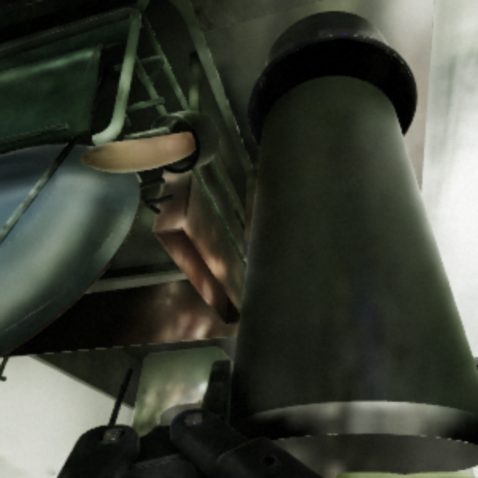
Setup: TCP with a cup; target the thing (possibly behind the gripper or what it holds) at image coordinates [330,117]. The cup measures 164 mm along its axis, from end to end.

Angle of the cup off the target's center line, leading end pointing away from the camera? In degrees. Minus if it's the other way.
1
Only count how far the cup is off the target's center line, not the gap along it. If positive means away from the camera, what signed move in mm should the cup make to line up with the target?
-9 mm
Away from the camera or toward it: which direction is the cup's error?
Away from the camera.
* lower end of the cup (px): [328, 137]
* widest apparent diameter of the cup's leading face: 137 px
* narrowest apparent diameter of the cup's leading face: 109 px
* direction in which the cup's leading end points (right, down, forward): [0.02, -0.82, 0.57]
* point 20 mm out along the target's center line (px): [333, 143]
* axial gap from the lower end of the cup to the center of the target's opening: 4 mm
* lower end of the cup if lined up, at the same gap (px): [331, 123]
